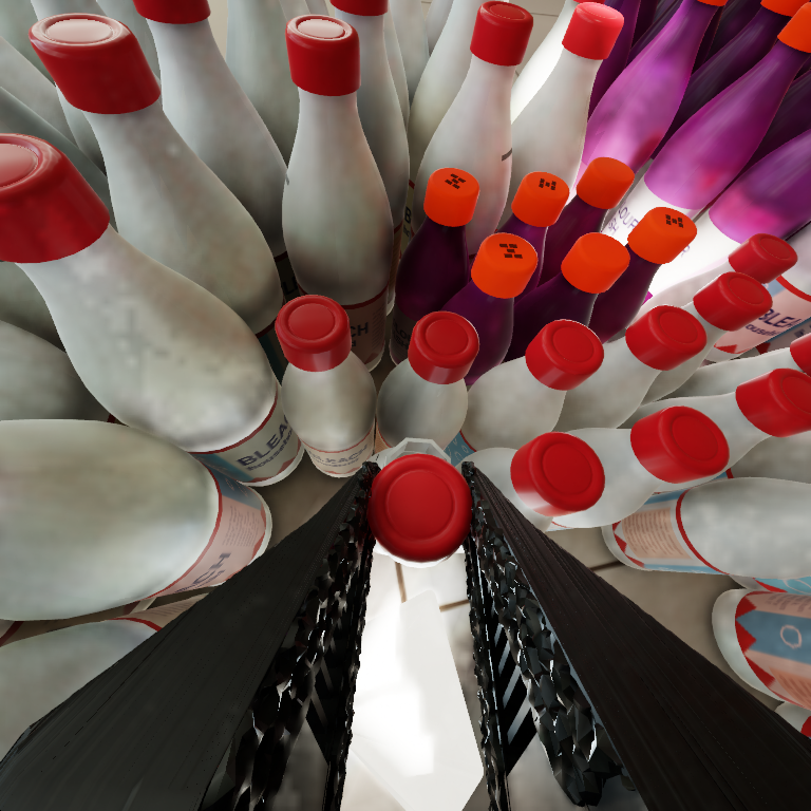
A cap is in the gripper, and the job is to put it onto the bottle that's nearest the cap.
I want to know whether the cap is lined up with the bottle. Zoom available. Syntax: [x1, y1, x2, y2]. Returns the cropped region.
[310, 380, 610, 680]
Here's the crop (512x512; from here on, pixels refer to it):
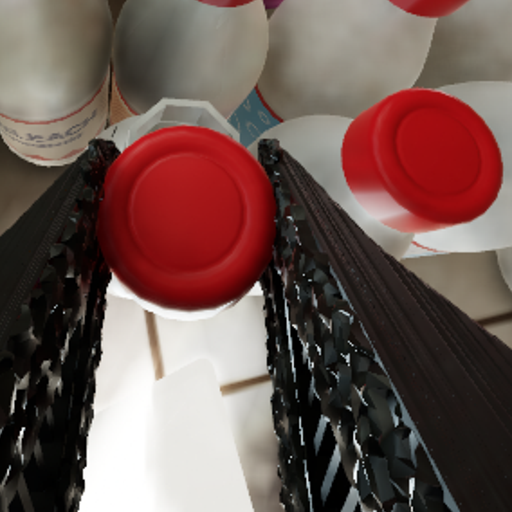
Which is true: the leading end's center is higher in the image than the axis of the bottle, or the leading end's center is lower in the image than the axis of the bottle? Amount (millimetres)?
lower, 14 mm
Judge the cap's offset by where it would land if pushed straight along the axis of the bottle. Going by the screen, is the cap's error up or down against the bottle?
The error is down on the screen.
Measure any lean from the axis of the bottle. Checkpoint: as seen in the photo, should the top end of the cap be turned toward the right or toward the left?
right
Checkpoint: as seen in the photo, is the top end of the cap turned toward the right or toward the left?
left
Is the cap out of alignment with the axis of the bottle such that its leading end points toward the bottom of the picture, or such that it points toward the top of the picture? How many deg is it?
down, 5 deg
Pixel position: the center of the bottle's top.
(184, 153)
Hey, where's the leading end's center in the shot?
(185, 227)
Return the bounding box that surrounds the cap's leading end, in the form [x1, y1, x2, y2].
[103, 147, 269, 320]
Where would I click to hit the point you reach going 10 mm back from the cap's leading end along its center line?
(186, 214)
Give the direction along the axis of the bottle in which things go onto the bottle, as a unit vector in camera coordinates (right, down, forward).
[-0.11, 0.42, 0.90]
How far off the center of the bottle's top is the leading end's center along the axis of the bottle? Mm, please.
6 mm
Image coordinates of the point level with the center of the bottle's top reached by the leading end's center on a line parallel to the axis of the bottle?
(181, 230)
